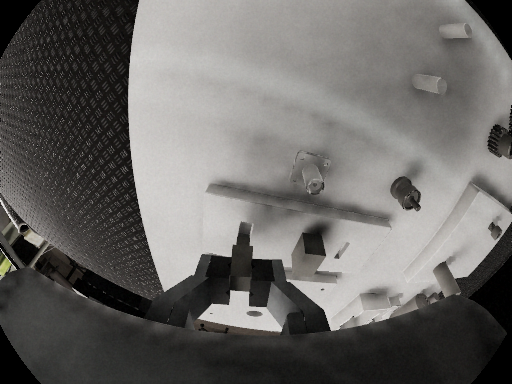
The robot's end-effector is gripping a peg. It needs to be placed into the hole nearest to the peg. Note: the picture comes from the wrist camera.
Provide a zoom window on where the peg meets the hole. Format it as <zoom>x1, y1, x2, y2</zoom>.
<zoom>180, 190, 300, 310</zoom>
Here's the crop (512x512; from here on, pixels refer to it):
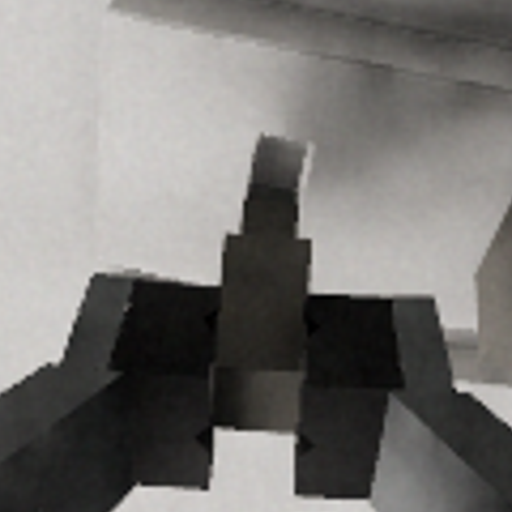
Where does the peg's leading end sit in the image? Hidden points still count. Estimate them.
(267, 261)
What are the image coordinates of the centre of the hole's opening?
(275, 190)
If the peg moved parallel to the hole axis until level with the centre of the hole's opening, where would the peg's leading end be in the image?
(277, 199)
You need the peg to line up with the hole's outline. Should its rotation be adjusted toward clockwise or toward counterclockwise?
It should be adjusted toward clockwise.
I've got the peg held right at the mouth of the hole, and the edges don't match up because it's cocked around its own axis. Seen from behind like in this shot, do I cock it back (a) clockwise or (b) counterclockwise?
a
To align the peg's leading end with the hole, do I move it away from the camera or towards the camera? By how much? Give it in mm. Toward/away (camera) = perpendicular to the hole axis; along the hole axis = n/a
1.7 mm towards
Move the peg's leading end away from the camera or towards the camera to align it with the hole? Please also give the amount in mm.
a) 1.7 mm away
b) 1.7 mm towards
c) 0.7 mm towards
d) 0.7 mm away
b
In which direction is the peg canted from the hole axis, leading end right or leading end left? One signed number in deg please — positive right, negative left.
-2.7
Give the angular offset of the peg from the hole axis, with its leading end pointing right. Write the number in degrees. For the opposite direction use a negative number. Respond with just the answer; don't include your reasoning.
-2.7
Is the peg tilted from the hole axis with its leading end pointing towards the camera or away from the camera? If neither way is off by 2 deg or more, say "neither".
away
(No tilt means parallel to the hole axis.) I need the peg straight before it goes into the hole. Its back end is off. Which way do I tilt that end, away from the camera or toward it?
Away from the camera.
